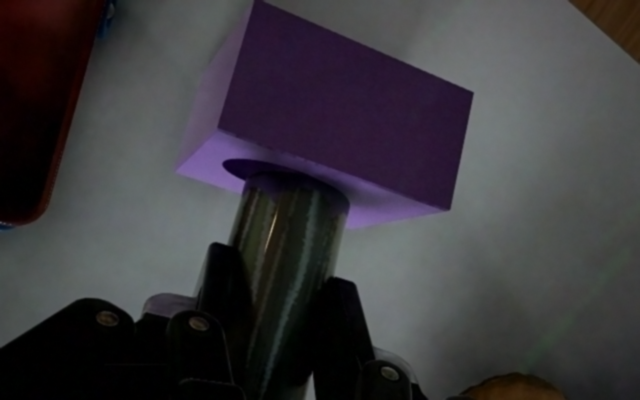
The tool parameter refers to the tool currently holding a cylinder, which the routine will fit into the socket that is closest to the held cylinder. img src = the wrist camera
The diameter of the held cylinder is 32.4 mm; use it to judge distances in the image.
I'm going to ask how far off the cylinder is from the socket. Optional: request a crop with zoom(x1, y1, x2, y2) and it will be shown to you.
zoom(100, 40, 460, 400)
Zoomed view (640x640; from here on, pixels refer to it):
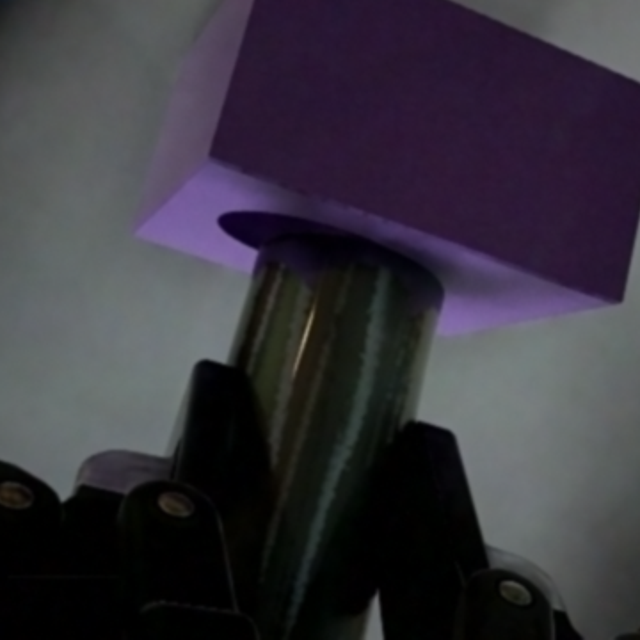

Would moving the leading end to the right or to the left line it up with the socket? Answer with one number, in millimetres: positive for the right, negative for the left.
-7

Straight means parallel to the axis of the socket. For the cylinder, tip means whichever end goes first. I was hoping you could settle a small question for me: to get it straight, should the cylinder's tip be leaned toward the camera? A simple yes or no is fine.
Yes

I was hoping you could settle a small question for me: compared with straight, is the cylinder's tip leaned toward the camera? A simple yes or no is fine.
No

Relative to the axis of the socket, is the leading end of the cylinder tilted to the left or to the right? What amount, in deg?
0 deg
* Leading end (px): (352, 272)
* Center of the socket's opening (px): (314, 247)
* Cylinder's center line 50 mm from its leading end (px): (275, 565)
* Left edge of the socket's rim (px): (217, 221)
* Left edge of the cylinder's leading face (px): (259, 247)
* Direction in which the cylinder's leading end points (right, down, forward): [0.23, -0.91, 0.34]
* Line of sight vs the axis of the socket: 77 deg
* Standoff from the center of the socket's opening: 3 mm
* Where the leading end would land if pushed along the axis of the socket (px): (356, 257)
